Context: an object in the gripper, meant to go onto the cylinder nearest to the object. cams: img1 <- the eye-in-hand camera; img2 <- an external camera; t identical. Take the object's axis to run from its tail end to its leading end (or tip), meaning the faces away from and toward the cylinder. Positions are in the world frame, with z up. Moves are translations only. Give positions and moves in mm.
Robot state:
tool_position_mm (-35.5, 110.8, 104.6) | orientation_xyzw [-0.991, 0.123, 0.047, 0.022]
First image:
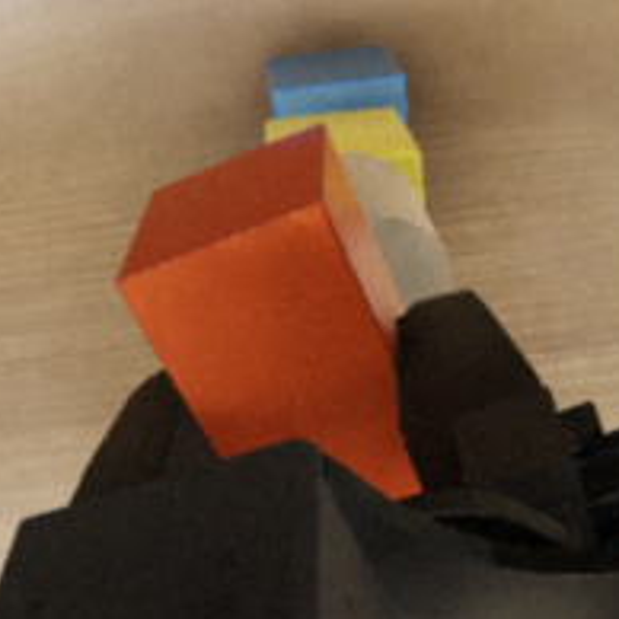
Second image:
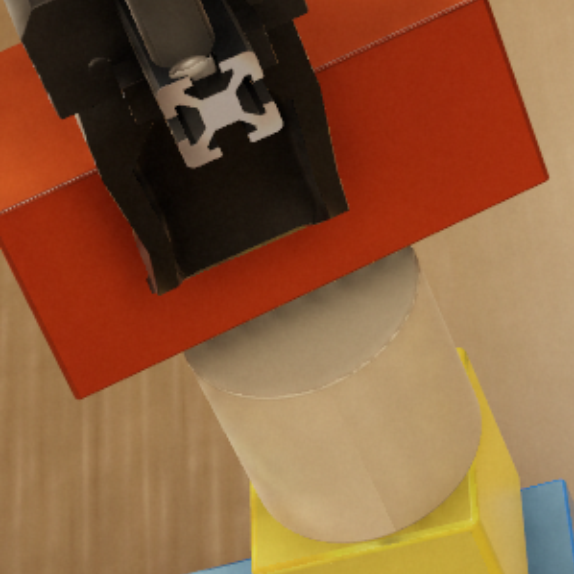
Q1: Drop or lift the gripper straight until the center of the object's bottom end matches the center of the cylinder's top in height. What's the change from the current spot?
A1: (0.0, 0.0, -3.5)
